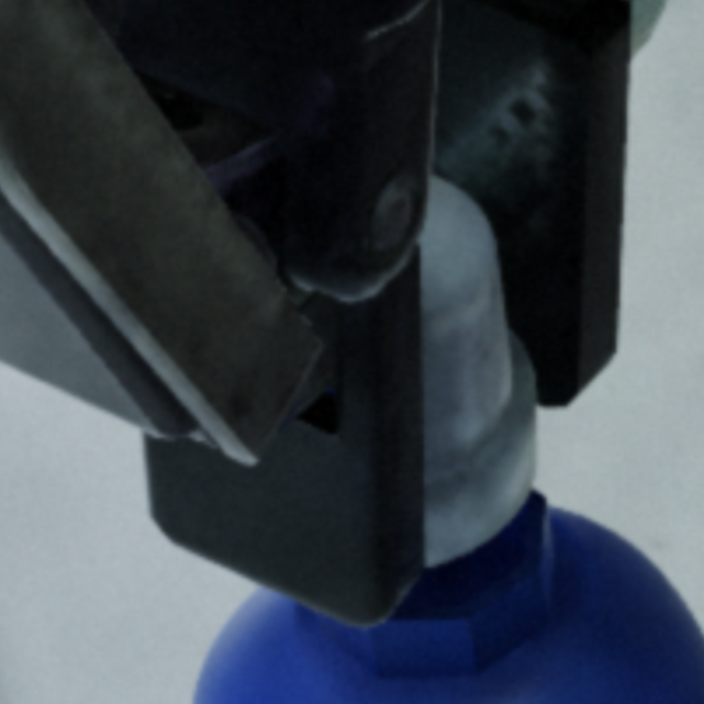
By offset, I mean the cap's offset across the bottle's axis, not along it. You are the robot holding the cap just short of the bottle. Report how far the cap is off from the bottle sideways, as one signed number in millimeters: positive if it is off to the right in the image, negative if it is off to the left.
-2.7 mm
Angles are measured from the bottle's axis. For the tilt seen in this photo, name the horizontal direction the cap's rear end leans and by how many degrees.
Right, 6°
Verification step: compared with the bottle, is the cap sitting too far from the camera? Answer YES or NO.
YES
